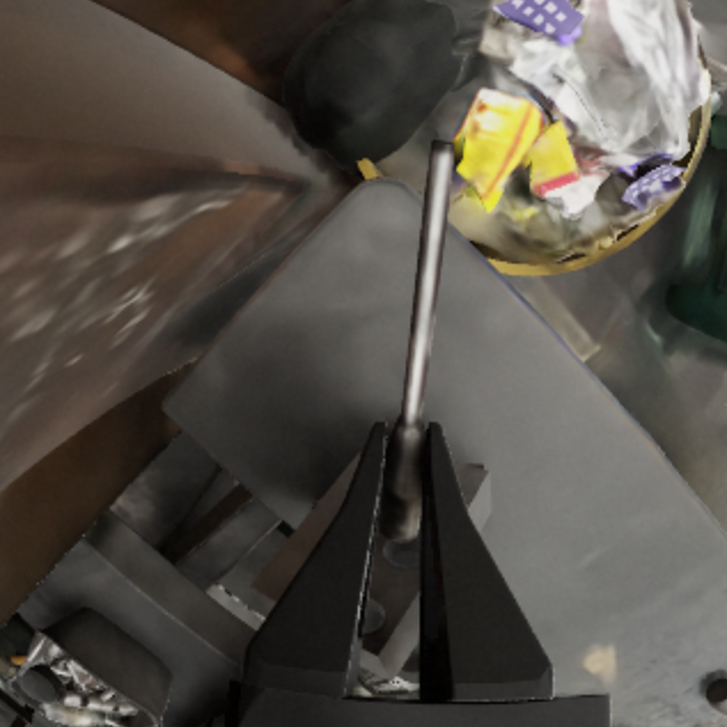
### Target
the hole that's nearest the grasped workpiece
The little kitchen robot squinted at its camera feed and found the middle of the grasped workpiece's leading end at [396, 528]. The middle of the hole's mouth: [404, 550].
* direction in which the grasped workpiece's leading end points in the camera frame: [-0.09, 0.86, 0.50]
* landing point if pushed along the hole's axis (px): [400, 542]
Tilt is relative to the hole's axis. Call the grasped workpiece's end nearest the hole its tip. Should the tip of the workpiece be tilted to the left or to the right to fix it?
The tip should be tilted to the right.
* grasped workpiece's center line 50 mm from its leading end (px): [412, 414]
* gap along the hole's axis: 9 mm
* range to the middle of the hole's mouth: 18.2 cm
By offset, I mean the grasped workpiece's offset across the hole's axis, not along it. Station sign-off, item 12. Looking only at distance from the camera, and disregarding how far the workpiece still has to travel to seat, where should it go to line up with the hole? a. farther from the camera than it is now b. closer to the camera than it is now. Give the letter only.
b
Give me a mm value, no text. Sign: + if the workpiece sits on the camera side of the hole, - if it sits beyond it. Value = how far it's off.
-4
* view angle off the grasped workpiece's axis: 39 degrees
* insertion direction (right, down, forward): [0.15, 0.82, 0.55]
